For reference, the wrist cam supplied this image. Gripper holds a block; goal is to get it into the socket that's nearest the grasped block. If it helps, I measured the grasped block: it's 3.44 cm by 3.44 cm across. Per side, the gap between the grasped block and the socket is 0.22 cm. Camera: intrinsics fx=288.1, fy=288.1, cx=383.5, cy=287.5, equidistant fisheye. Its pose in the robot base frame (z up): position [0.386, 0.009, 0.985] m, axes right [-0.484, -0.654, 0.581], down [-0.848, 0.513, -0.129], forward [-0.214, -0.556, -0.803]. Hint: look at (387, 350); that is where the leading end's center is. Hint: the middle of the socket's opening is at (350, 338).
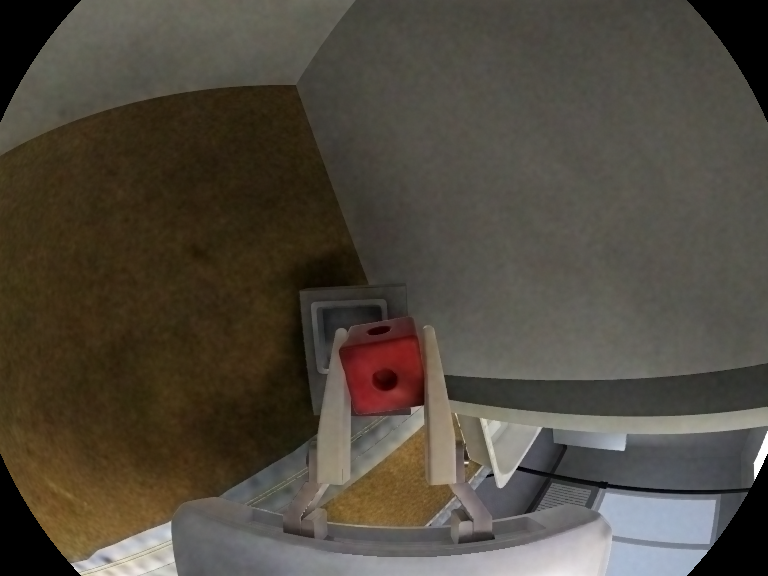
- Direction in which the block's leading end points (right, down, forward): [0.04, -0.17, 0.98]
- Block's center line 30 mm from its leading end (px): (385, 375)

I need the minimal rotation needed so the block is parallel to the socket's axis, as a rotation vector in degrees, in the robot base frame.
[3, 3, -3]
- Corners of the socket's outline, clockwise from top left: (316, 307), (381, 304), (384, 367), (322, 368)

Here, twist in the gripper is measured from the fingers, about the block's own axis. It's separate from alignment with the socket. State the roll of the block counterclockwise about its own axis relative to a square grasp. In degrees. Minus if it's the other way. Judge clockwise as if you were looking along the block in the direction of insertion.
8

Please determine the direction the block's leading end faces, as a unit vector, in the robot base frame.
[-0.08, -0.66, -0.75]
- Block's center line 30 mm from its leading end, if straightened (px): (385, 369)

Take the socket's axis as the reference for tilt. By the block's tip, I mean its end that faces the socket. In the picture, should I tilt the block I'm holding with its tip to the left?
No
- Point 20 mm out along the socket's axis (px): (344, 347)

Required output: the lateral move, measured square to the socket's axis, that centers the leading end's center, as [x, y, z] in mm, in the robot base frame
[12.8, 12.8, -13.1]
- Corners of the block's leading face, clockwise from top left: (349, 325), (413, 314), (422, 372), (363, 381)

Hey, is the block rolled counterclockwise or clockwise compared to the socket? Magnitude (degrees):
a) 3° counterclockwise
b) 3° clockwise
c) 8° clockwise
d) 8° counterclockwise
d

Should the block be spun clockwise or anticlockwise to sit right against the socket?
clockwise

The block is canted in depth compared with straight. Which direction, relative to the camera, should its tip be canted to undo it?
Away from the camera

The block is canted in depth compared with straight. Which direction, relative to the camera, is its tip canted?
Toward the camera
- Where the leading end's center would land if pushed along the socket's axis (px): (387, 342)
